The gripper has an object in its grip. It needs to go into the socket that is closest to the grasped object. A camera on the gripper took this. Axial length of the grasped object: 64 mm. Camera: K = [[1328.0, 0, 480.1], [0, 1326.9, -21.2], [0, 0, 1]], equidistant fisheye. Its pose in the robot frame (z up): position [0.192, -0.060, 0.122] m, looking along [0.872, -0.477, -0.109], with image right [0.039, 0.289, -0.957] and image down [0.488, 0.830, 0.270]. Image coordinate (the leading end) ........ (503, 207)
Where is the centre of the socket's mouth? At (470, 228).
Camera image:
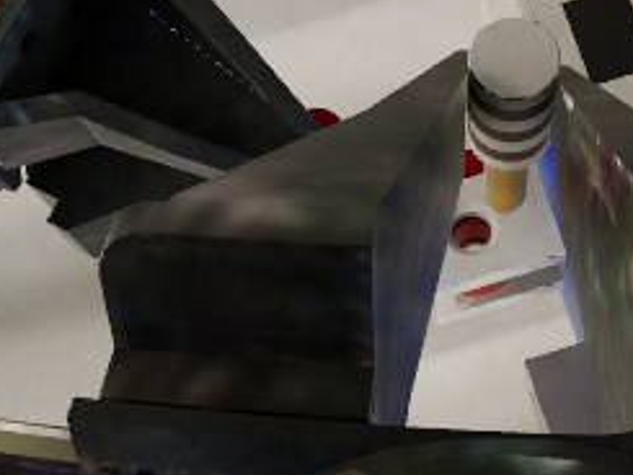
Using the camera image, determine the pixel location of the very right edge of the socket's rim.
(495, 227)
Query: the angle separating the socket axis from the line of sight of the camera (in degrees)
19°
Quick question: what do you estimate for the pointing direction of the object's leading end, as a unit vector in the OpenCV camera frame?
[-0.01, 0.51, 0.86]
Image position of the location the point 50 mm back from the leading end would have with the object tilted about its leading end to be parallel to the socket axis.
(503, 100)
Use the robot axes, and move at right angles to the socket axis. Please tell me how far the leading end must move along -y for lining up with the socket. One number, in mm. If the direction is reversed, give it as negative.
3.9
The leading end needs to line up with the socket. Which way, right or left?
left
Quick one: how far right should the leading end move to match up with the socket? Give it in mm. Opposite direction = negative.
-6.8
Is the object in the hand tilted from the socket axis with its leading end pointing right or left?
left
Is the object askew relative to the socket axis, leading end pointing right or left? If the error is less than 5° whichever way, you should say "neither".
neither
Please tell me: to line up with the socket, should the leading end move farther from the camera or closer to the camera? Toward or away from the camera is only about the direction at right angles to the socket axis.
farther
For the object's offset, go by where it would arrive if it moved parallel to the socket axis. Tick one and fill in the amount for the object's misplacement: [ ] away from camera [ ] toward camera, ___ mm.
Toward camera, 2.3 mm
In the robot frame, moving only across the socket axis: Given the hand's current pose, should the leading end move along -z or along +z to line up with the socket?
+z
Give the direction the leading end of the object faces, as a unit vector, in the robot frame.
[1.00, 0.01, 0.05]
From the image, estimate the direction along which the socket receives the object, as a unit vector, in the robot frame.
[1.00, 0.00, 0.02]
